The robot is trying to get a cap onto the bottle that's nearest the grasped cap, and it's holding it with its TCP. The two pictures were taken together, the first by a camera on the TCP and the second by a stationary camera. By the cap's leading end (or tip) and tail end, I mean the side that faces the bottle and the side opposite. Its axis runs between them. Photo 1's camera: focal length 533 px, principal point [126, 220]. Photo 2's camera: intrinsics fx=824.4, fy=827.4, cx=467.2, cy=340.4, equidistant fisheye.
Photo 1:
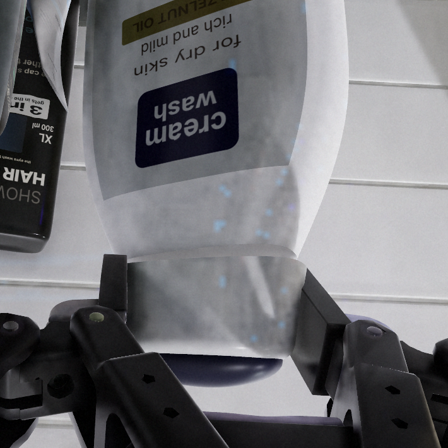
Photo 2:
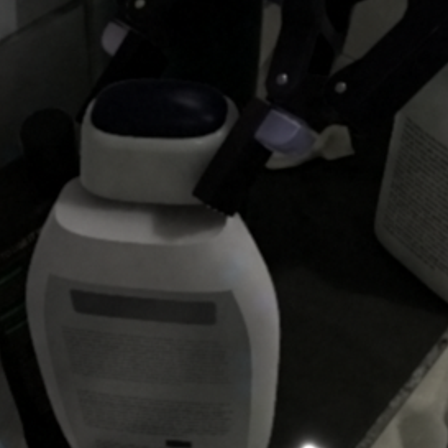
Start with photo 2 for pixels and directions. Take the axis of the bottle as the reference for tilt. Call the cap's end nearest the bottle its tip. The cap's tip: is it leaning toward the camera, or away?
away

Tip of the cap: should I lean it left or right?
Left.

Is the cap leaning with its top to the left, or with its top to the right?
Top to the left

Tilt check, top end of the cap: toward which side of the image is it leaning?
Left

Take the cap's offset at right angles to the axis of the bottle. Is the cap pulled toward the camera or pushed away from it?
pushed

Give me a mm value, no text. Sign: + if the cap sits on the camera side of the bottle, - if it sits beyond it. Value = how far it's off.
-12

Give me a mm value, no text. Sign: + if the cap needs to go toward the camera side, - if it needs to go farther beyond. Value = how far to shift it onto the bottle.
12

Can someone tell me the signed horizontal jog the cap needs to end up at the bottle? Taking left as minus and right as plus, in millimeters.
-9 mm

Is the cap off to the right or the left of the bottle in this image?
The right

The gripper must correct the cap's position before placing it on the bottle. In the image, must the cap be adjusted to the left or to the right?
To the left
